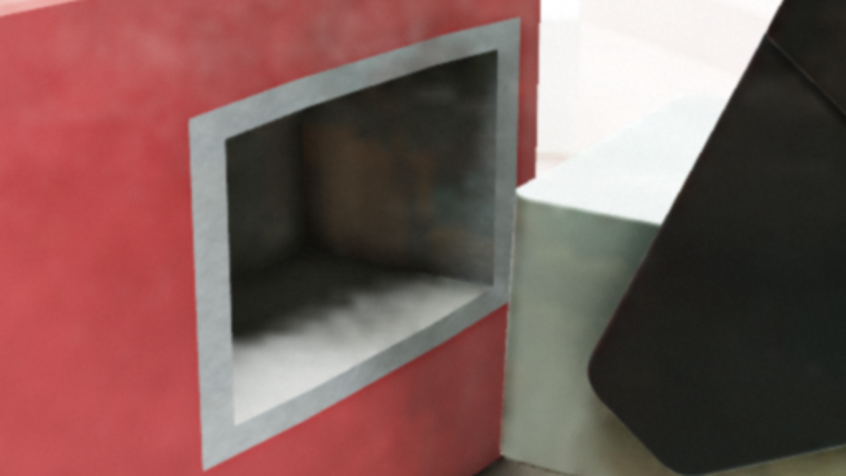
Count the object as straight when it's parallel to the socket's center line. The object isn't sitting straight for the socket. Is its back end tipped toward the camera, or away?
Away
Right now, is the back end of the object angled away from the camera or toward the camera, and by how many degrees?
Away from the camera, 5.3 degrees
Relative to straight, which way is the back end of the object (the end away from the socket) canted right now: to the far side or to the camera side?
Far side
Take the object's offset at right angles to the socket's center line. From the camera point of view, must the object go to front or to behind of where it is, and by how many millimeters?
To front, 8.4 mm
